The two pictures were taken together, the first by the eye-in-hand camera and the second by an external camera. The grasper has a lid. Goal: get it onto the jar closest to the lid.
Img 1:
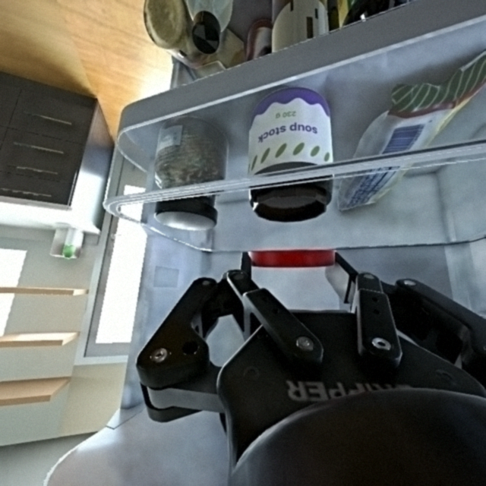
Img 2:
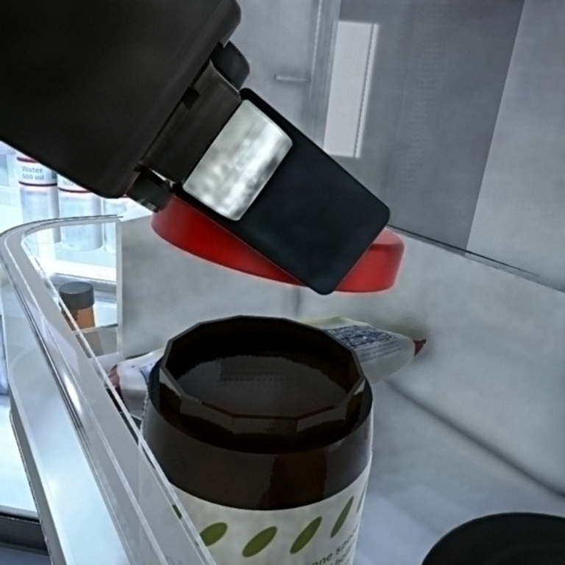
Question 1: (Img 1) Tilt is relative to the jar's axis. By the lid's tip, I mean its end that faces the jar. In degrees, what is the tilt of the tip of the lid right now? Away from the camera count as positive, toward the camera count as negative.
-10°
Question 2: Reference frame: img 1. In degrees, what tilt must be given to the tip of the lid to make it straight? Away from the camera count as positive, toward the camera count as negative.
+10°
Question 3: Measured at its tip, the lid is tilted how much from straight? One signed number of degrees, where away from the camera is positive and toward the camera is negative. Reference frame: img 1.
-10°
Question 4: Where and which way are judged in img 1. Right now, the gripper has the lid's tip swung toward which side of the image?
Left
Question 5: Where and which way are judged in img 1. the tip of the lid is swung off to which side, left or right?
left
